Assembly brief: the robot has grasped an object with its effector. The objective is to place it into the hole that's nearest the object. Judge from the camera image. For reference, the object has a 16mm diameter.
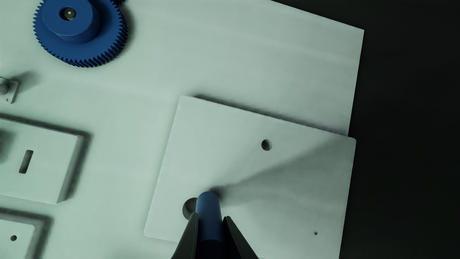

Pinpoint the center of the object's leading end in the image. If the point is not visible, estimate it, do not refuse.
[207, 201]
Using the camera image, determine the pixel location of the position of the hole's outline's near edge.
[196, 197]
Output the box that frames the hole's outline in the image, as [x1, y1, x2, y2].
[182, 197, 205, 221]
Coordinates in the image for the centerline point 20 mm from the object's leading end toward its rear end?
[208, 218]
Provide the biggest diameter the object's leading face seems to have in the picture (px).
23
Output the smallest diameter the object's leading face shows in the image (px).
21
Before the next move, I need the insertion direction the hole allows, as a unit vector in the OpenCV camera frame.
[-0.11, 0.09, 0.99]
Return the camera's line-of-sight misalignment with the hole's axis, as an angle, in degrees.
20
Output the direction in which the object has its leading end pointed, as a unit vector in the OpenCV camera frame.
[-0.14, -0.08, 0.99]
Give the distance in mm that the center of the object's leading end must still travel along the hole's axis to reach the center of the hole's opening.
5.2 mm
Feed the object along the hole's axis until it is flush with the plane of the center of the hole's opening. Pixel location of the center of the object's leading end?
[208, 199]
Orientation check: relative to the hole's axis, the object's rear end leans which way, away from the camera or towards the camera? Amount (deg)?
9° away
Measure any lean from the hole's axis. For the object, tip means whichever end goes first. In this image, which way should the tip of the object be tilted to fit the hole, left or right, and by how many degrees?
Right, 3 degrees
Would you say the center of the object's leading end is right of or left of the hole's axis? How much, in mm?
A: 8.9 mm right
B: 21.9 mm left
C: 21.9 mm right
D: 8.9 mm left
A
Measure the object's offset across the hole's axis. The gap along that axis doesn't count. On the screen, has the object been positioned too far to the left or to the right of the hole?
It has been positioned too far to the right.
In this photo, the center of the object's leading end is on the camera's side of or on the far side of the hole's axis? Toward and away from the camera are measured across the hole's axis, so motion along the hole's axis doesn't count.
camera's side
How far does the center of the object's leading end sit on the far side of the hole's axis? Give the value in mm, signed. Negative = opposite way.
-8.1
